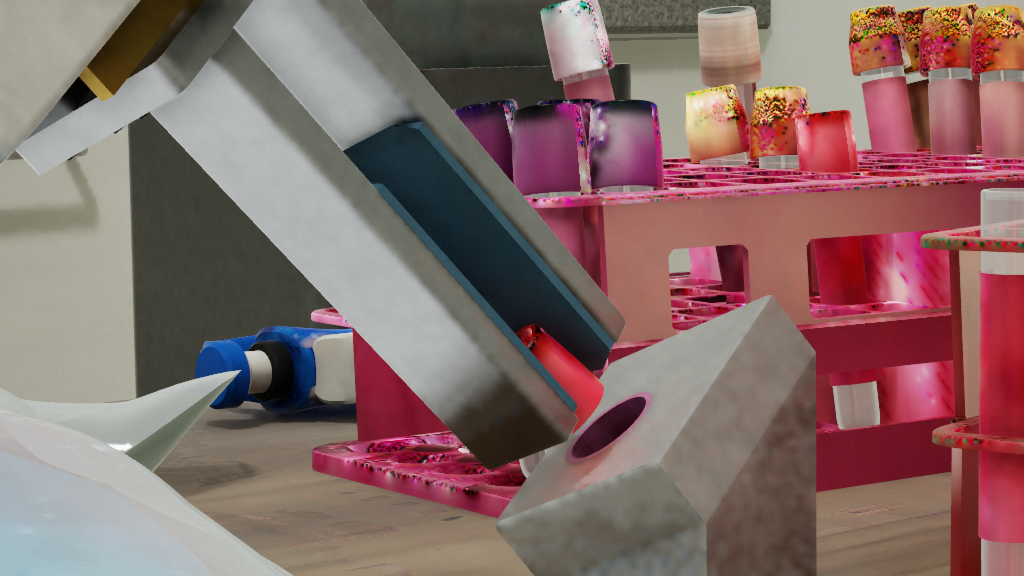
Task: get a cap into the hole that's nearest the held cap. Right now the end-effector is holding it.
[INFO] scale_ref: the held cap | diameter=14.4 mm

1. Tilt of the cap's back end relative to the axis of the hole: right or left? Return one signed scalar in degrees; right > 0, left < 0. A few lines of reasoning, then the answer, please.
Leading end at [575, 415]
10 mm back along its center line: [534, 377]
If it were straight, that would be at [540, 371]
The difference has a component of 7.9 px left
At about 5.81 px/mm, that's 7.9 / 5.81 = 1.4 mm
Its back end leans asin(1.4 / 10) = 8° that way, so its leading end points right
=> -8
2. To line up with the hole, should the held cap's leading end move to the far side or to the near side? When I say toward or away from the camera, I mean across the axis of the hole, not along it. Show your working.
Leading end at [575, 415], hole at [608, 427]
Gap along the axis ≈ 7.4 mm
Pushed straight in, it lands at [600, 447]
Its miss has a component of 10.6 px to the near side
Scale that way ≈ 1.67 px/mm
Offset = 10.6 / 1.67 = 6.3 mm
=> far side
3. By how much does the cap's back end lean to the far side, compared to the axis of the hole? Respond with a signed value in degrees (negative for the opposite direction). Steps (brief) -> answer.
If it were straight, the cap would be seen about 74° from end-on
It's seen about 73° from end-on
Its back end leans 74 - 73 = 1° to the near side, so its leading end points to the far side
=> -1
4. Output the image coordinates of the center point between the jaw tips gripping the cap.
[556, 393]
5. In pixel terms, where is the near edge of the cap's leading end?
[583, 425]
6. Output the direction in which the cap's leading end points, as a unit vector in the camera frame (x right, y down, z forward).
[0.70, 0.67, 0.25]
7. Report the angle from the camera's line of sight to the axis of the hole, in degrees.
73 deg
